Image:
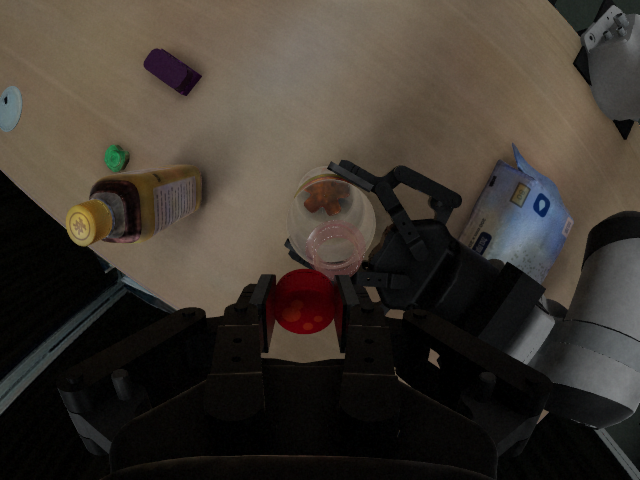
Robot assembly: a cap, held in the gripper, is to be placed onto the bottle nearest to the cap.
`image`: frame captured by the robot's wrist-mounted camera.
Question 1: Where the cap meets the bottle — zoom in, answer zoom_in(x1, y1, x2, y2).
zoom_in(230, 180, 440, 390)
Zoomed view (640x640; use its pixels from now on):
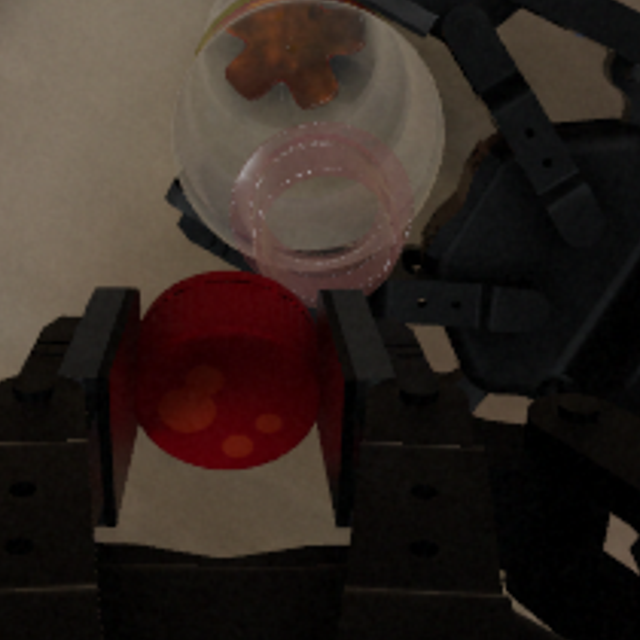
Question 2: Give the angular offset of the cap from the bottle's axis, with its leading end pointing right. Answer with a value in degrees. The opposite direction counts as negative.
0
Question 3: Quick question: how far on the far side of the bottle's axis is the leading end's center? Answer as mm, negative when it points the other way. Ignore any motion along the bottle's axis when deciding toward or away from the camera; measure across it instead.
14.3
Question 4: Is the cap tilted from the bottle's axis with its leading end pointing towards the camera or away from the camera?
Towards
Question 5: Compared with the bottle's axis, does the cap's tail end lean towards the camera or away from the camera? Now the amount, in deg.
12° away
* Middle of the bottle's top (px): (327, 240)
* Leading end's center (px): (227, 344)
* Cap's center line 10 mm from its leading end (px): (228, 383)
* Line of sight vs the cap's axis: 37°
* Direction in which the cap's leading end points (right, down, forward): [-0.04, -0.47, 0.88]
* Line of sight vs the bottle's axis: 20°
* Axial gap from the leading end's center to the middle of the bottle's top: 6.5 mm
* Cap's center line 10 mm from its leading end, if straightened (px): (226, 372)
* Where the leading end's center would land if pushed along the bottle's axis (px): (228, 328)
